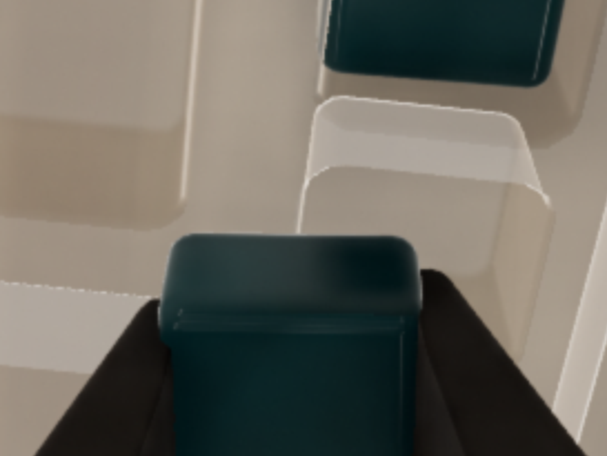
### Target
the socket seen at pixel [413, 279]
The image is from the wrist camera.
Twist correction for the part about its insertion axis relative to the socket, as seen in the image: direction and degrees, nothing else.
clockwise 7°
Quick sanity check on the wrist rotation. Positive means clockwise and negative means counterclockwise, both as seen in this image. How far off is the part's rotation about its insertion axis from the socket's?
-7°
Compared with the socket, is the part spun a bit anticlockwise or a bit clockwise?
anticlockwise
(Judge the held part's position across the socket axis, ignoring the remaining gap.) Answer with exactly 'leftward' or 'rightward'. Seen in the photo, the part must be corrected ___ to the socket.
rightward
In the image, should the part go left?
No
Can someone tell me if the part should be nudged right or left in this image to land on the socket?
It should be nudged right.
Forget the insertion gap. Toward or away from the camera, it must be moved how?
Away from the camera
